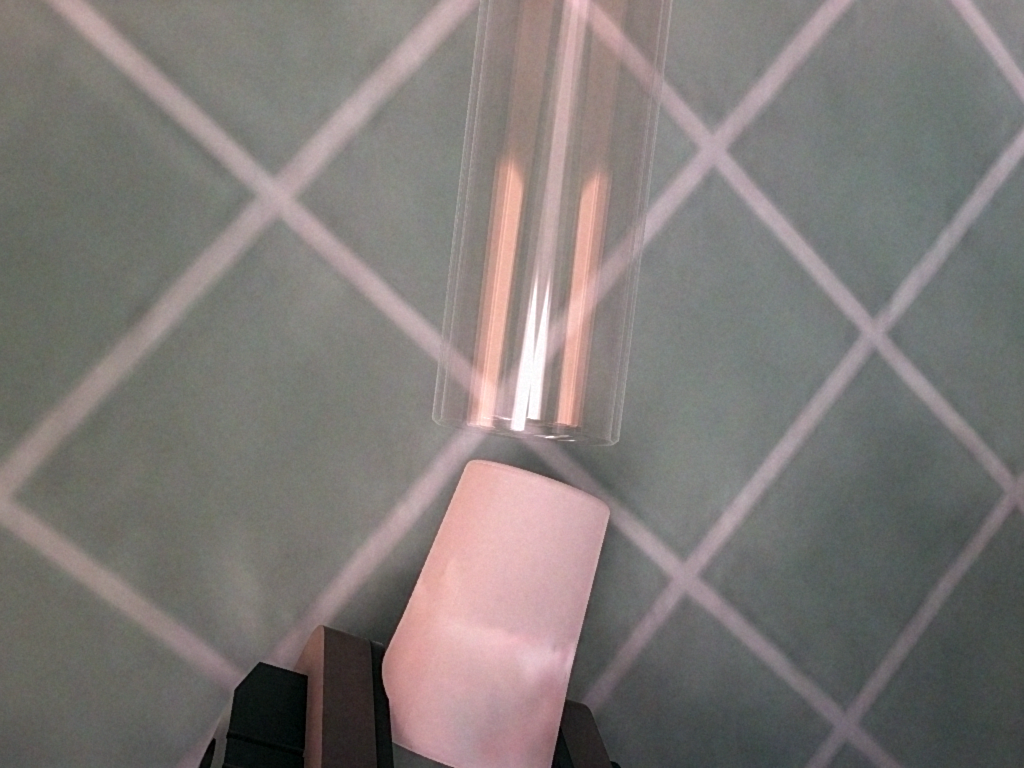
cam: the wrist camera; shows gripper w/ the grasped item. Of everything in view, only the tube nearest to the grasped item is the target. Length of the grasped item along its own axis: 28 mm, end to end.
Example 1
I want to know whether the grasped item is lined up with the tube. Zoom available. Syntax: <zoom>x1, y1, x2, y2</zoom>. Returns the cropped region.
<zoom>250, 198, 820, 768</zoom>
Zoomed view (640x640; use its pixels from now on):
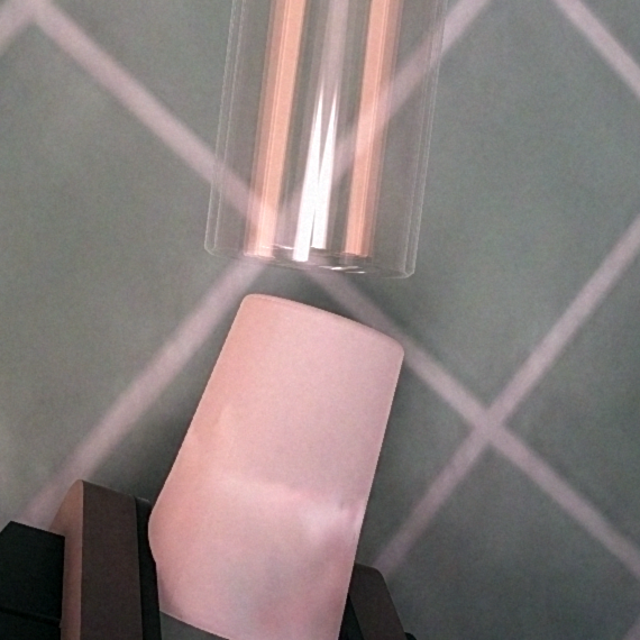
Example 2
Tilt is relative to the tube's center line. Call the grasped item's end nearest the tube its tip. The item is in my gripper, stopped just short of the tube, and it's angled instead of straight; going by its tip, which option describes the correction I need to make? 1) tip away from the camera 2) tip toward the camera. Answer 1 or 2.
2
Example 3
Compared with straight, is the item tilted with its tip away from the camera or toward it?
It's tilted with its tip away from the camera.
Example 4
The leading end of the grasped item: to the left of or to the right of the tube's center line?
Right
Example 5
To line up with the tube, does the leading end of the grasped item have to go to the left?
Yes
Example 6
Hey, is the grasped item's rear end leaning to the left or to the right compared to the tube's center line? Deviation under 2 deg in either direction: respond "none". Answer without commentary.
Left
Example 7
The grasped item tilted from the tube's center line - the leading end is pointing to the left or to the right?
Right
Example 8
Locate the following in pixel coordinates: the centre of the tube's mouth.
[308, 261]
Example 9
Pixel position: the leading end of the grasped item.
[325, 320]
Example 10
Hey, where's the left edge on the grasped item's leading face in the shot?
[244, 293]
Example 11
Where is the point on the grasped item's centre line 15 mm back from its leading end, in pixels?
[273, 475]
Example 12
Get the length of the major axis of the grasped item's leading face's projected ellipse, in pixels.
171
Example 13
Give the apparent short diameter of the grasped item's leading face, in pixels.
19
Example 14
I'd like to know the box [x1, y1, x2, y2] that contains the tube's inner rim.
[213, 248, 404, 276]
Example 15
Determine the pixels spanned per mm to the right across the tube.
10.6
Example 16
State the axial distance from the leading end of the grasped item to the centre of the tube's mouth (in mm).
5.2
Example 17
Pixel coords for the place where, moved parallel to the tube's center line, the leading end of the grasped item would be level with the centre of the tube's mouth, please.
[331, 264]
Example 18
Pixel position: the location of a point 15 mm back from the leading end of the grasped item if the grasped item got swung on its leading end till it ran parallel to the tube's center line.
[306, 477]
